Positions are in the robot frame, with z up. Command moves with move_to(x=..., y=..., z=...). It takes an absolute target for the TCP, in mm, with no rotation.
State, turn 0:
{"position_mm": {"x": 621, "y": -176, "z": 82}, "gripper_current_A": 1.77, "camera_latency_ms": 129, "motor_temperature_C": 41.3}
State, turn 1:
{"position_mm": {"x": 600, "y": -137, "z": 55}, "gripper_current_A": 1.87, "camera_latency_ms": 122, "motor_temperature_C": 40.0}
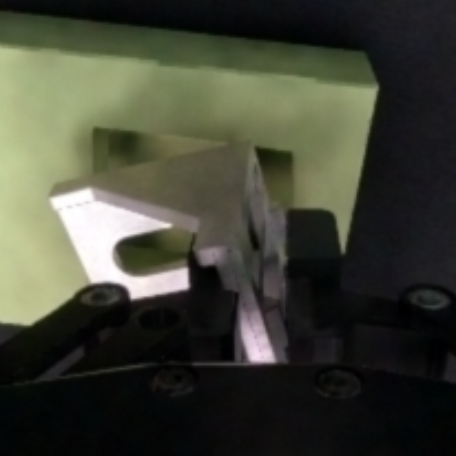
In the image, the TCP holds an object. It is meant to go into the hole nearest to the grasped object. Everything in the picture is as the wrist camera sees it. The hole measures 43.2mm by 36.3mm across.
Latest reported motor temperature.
40.0 C

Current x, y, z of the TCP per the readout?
{"x": 600, "y": -137, "z": 55}

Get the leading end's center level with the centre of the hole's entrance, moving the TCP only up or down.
move_to(x=600, y=-137, z=45)
